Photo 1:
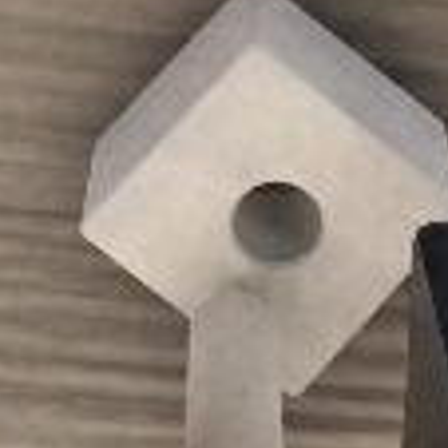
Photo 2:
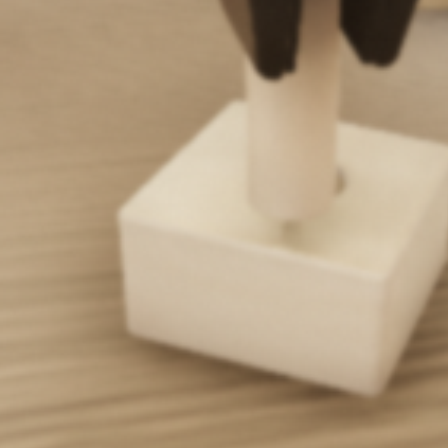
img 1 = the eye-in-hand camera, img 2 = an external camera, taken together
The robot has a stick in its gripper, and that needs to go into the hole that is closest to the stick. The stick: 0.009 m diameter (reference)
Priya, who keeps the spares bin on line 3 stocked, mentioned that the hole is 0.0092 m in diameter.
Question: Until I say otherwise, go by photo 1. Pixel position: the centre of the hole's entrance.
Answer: [277, 227]

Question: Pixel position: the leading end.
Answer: [233, 329]

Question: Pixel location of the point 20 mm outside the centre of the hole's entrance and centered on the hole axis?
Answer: [281, 359]

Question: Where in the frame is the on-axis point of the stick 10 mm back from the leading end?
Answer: [233, 394]

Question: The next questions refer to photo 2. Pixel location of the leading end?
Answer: [290, 201]

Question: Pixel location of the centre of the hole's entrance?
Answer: [304, 176]

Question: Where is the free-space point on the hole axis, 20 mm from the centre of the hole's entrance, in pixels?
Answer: [307, 9]

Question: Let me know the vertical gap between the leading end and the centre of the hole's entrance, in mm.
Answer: 3.2

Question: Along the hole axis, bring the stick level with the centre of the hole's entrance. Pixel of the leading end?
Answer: [290, 227]

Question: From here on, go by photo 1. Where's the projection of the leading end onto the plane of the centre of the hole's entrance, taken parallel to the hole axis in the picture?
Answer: [233, 308]

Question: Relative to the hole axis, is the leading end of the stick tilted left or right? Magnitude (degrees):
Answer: 1° left

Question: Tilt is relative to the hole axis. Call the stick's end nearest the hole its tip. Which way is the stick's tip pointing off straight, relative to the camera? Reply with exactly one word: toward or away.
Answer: away

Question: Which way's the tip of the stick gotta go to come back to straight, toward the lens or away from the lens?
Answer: Toward

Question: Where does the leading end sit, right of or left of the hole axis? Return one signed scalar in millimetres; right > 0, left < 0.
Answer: -4.7

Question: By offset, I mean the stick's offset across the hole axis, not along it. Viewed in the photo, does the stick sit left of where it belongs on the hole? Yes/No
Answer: Yes

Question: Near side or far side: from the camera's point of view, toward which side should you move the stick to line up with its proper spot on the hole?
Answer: Near side

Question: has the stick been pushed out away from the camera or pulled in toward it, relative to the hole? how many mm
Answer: pushed out away from the camera, 9.4 mm

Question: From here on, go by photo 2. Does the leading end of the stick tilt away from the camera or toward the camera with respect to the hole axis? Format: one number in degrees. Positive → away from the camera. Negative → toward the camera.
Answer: -3

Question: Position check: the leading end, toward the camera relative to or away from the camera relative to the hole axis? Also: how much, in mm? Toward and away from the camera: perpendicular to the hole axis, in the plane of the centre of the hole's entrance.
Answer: 10.4 mm toward

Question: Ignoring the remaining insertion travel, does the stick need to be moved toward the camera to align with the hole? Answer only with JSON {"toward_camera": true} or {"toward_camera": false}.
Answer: {"toward_camera": false}
